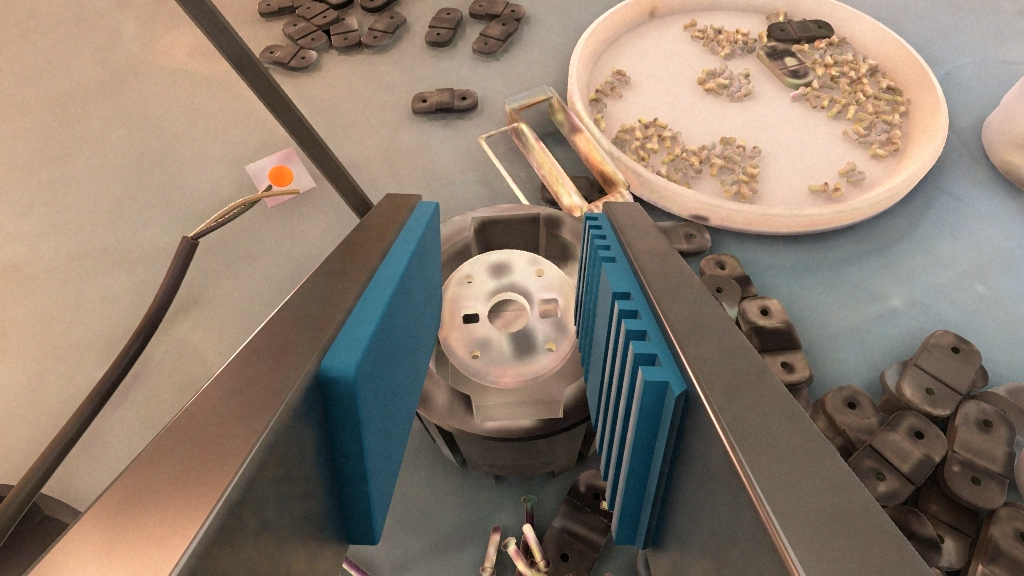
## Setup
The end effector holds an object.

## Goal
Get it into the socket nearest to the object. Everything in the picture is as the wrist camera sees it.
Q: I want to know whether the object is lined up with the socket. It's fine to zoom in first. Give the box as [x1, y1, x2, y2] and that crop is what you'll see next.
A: [210, 66, 720, 576]
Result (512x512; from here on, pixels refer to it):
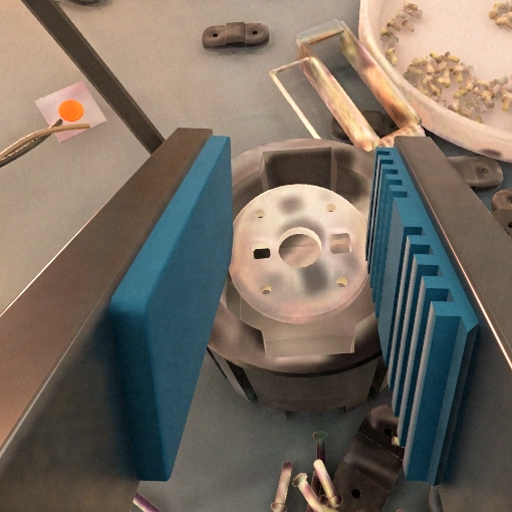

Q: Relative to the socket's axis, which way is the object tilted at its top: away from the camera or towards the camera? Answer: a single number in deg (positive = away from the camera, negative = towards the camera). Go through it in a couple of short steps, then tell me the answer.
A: If it were straight, the object would be seen about 28° from end-on
It's seen about 22° from end-on
Its top leans 28 - 22 = 6° towards the camera, so its leading end points away from the camera
=> -6

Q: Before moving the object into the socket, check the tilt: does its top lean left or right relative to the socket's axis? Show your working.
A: Leading end at [299, 253]
10 mm back along its center line: [300, 229]
If it were straight, that would be at [296, 224]
The difference has a component of 2.8 px right
At about 6.18 px/mm, that's 2.8 / 6.18 = 0.5 mm
Its top leans asin(0.5 / 10) = 3° that way, so its leading end points left
=> Right

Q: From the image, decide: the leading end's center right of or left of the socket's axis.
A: Left

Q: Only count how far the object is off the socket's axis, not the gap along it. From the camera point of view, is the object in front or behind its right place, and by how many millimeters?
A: In front, 4.0 mm
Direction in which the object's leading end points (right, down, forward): [-0.01, 0.44, 0.90]
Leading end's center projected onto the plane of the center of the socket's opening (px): [300, 259]
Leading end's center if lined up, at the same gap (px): [302, 233]
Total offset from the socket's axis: 4.1 mm
